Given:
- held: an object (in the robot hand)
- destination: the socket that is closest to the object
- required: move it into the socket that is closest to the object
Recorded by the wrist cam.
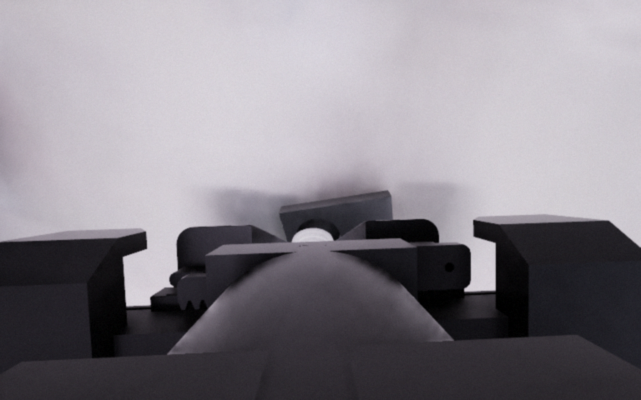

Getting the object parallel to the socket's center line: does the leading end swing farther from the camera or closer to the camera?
Farther
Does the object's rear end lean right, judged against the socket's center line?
Yes
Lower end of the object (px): (312, 241)
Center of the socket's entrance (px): (318, 238)
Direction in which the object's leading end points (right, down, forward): [-0.04, -0.63, 0.77]
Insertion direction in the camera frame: [0.05, -0.41, 0.91]
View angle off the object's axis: 50°
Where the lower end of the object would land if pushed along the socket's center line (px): (313, 238)
